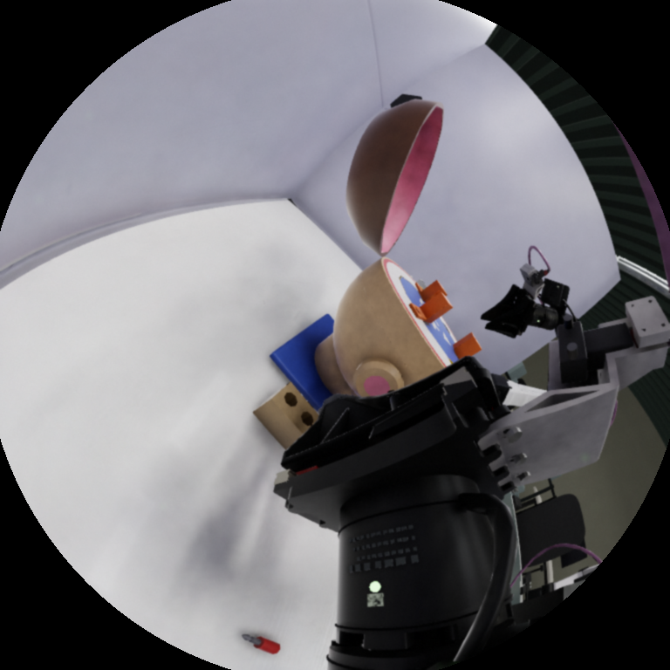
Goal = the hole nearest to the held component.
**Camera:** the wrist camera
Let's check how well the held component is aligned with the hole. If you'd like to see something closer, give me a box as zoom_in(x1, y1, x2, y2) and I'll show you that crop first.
zoom_in(260, 370, 360, 470)
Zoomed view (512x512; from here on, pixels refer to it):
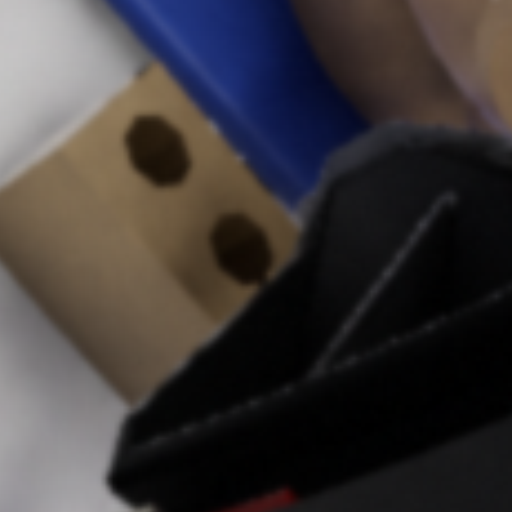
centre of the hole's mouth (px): (242, 248)
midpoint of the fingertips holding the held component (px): (446, 150)
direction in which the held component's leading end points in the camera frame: [-0.71, 0.35, 0.61]
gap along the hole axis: 19 mm
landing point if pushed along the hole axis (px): (227, 252)

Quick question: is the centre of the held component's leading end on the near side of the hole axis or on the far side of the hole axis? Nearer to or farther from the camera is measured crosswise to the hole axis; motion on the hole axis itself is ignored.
near side

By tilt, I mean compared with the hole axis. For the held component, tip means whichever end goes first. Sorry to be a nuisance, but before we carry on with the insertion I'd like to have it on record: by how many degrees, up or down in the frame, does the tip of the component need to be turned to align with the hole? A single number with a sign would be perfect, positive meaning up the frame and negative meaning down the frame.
-11°

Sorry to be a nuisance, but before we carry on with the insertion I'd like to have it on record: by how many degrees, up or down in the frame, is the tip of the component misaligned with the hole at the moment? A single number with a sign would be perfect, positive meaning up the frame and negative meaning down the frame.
+11°
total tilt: 13°
